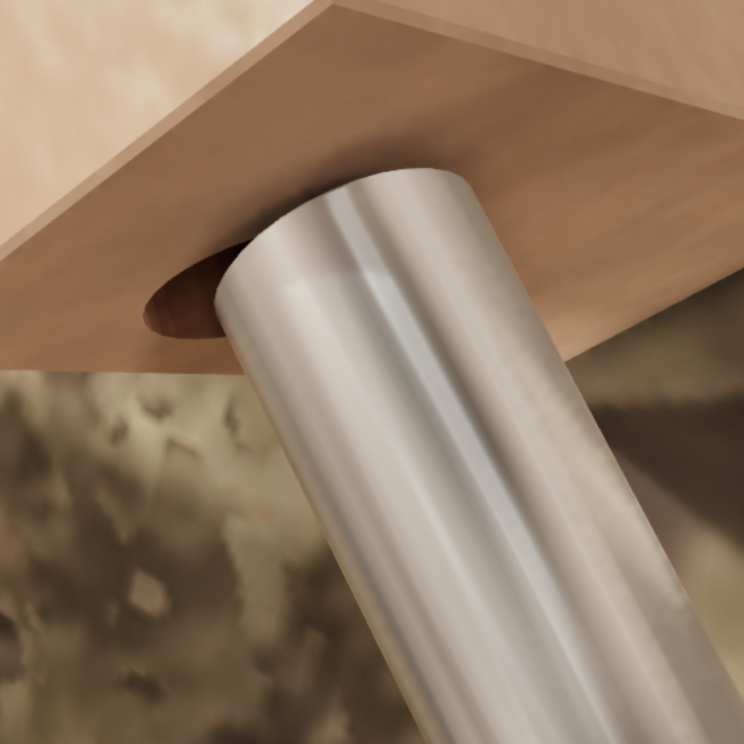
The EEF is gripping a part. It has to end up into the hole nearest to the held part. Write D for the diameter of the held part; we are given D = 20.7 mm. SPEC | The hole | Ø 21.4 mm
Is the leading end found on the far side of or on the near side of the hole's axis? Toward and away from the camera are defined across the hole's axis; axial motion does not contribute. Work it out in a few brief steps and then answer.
Leading end at [343, 251], hole at [271, 283]
Gap along the axis ≈ 3.4 mm
Pushed straight in, it lands at [329, 210]
Its miss has a component of 50.9 px to the near side
Scale that way ≈ 4.51 px/mm
Offset = 50.9 / 4.51 = 11.3 mm
Answer: near side
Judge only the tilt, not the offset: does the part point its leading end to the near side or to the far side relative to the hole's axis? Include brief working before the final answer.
If it were straight, the part would be seen about 70° from end-on
It's seen about 65° from end-on
Its back end leans 70 - 65 = 5° to the near side, so its leading end points to the far side
Answer: far side
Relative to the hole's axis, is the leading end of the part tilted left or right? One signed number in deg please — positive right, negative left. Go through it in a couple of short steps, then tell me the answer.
Leading end at [343, 251]
30 mm back along its center line: [541, 638]
If it were straight, that would be at [486, 666]
The difference has a component of 58.7 px right
At about 15.64 px/mm, that's 58.7 / 15.64 = 3.8 mm
Its back end leans asin(3.8 / 30) = 7° that way, so its leading end points left
Answer: -7
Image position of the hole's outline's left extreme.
[145, 325]
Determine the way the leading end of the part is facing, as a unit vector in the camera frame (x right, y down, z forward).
[-0.38, -0.77, 0.52]
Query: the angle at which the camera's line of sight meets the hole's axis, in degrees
70°
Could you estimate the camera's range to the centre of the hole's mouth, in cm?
12.6 cm
